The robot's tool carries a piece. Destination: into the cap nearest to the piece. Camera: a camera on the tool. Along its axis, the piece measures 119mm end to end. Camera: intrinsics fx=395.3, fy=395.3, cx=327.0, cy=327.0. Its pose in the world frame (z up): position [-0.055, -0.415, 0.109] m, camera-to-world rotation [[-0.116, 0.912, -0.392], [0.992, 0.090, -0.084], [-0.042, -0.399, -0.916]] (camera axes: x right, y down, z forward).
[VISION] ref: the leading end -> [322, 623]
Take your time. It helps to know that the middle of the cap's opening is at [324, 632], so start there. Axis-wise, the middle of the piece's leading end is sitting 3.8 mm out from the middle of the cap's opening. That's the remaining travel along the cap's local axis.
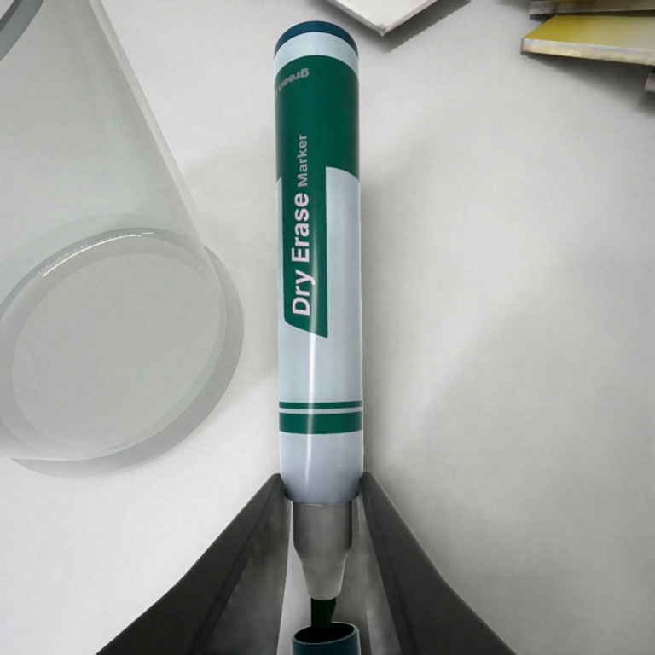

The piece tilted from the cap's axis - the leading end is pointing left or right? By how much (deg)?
left, 4°
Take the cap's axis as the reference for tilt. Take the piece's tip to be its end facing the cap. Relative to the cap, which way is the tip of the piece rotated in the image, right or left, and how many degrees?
Left, 4 degrees
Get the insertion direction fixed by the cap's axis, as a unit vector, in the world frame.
[0.98, 0.22, -0.01]
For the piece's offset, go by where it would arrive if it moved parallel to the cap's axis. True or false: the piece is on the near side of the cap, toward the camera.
True
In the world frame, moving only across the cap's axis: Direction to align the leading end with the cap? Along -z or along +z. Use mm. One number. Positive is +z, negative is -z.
-9
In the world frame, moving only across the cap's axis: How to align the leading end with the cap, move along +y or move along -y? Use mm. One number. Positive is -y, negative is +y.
0
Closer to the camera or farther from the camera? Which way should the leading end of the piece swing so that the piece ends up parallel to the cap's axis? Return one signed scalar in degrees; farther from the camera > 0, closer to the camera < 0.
-16
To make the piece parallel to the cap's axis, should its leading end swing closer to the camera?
yes
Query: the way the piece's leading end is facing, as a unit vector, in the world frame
[0.95, 0.12, -0.28]
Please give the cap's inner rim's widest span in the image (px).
60 px
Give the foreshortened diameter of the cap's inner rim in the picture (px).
19 px
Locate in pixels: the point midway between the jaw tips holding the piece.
[320, 485]
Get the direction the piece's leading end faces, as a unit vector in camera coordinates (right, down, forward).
[0.02, 0.99, -0.13]
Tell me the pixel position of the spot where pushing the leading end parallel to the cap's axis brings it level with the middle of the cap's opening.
[324, 647]
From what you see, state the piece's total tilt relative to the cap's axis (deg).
16°
